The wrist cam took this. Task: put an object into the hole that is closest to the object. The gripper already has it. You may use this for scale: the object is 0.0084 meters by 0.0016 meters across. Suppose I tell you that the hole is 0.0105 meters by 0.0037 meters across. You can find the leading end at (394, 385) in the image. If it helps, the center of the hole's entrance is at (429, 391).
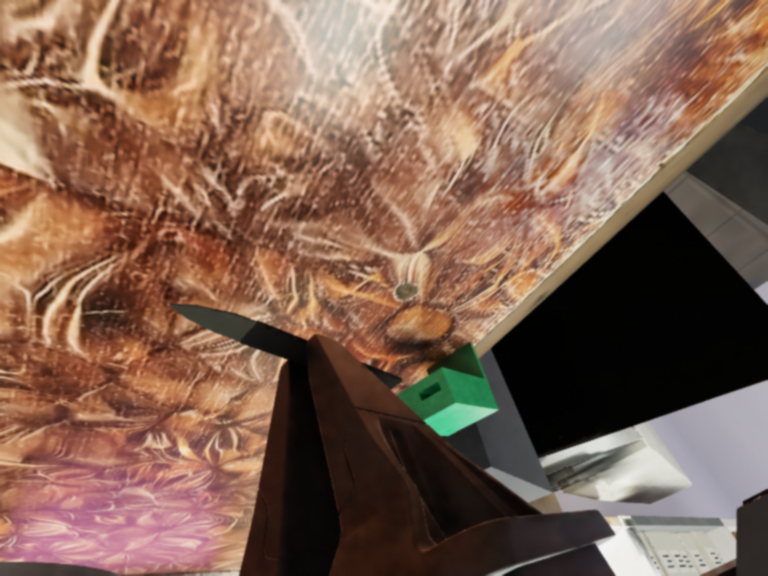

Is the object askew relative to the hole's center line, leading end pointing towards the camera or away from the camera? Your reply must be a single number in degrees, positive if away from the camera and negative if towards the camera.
-3
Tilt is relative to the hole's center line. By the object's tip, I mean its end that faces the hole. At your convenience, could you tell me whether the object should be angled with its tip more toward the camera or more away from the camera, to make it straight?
Away
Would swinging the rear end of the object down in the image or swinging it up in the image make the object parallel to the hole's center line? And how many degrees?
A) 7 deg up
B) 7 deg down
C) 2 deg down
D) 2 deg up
B
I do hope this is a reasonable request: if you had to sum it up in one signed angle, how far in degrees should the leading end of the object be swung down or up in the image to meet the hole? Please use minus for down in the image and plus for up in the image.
+7°
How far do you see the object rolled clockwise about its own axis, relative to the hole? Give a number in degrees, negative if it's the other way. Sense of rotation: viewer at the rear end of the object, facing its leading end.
-8
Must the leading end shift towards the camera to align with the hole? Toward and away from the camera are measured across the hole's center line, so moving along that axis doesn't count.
no
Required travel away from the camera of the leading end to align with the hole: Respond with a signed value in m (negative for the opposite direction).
0.002
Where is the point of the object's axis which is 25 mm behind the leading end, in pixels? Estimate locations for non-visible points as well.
(344, 367)
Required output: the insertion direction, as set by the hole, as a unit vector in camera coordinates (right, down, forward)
[0.64, 0.29, 0.71]
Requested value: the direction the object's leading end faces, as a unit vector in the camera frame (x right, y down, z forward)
[0.65, 0.40, 0.64]
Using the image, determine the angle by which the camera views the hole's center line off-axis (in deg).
34
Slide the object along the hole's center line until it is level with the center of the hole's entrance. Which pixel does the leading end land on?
(432, 392)
